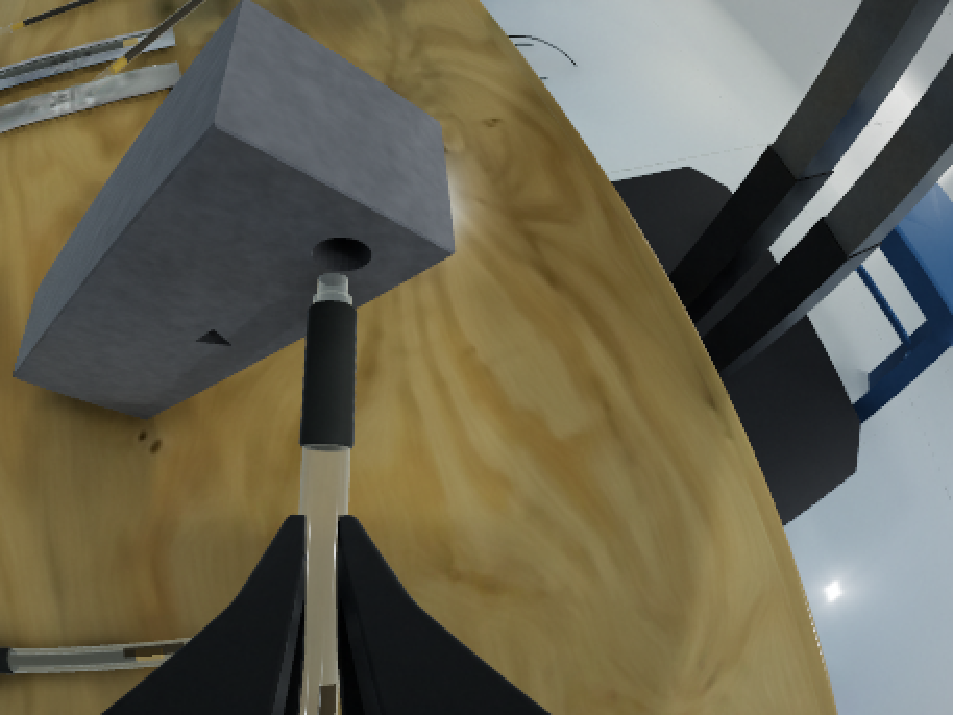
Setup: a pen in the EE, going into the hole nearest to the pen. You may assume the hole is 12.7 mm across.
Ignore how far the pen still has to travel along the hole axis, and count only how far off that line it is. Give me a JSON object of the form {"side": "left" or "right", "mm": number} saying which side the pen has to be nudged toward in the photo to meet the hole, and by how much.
{"side": "right", "mm": 1.7}
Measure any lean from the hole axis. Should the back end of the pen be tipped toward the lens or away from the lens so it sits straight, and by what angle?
Toward the lens, 6.8°
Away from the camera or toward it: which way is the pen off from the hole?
away
